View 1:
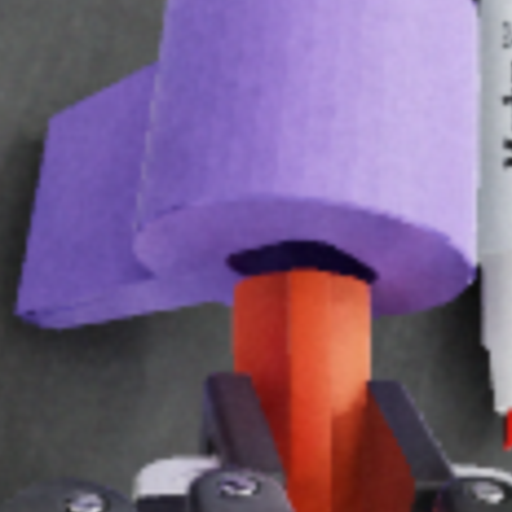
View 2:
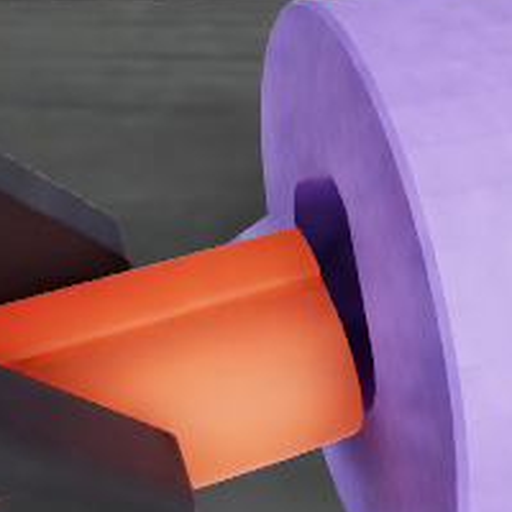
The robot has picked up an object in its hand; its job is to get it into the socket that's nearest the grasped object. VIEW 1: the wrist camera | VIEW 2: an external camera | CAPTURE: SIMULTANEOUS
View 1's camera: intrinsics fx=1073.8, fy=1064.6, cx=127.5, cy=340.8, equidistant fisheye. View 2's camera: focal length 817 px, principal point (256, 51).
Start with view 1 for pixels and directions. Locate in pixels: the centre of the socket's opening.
(302, 267)

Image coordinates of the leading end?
(301, 285)

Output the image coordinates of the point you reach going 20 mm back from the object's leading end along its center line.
(302, 402)

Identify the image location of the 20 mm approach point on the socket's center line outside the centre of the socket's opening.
(290, 385)

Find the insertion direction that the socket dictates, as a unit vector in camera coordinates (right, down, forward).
[0.14, -0.96, 0.25]

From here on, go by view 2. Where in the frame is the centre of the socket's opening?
(329, 280)

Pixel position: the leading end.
(314, 319)

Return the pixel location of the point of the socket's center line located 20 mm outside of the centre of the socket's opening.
(127, 321)

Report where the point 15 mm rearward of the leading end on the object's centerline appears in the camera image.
(171, 362)

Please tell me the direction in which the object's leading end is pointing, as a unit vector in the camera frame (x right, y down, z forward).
[0.94, -0.19, 0.28]

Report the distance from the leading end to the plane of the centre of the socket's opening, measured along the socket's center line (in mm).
1.5

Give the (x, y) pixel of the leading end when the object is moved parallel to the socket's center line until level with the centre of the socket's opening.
(329, 316)

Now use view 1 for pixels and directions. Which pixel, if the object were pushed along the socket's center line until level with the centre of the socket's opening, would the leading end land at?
(302, 277)

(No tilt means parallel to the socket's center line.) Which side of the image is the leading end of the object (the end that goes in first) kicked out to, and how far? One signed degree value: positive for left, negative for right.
5.8°

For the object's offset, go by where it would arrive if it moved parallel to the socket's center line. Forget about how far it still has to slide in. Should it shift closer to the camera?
Yes

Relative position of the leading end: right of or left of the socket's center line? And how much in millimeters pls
0.2 mm right

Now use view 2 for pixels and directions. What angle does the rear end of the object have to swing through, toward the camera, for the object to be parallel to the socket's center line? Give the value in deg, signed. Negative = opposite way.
-3.7

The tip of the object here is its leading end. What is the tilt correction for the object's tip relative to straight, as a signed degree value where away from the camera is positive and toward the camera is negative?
-3.7°
